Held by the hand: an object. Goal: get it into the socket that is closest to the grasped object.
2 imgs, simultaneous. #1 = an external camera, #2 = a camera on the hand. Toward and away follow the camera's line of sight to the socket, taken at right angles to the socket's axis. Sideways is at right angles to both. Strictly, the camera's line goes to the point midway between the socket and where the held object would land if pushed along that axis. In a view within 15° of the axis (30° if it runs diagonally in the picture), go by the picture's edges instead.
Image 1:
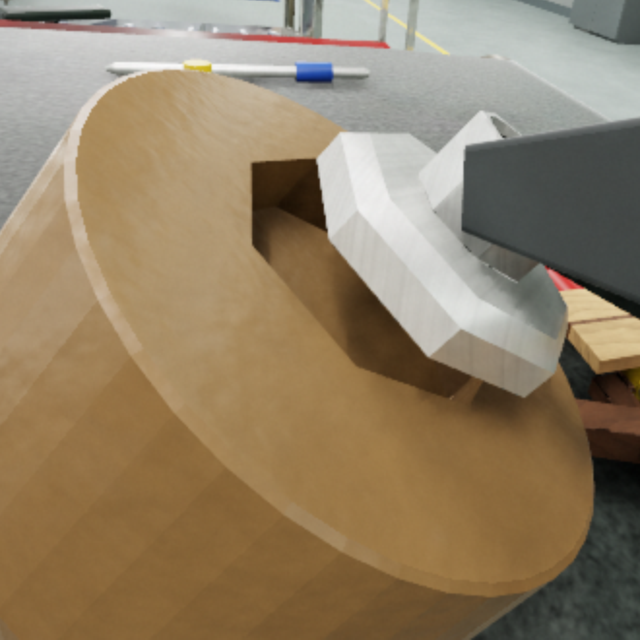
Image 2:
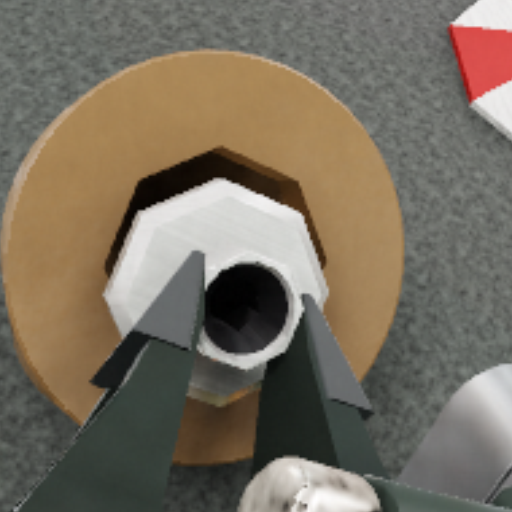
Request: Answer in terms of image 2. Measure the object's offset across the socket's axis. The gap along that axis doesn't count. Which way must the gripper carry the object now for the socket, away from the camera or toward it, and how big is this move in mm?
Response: Away from the camera, 1.4 mm.
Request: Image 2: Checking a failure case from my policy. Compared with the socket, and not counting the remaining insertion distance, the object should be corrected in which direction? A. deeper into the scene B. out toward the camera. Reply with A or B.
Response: A
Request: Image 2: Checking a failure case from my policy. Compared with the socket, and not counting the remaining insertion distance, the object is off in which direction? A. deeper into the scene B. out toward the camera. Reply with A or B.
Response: B
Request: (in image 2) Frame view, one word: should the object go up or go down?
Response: up
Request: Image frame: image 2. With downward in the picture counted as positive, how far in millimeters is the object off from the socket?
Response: +6.2 mm
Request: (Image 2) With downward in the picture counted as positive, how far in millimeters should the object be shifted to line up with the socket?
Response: -6.2 mm
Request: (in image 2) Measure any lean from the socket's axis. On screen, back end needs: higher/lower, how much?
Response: Higher, 2°
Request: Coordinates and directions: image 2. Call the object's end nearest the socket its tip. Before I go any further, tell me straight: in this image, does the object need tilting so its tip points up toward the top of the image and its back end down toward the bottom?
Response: No
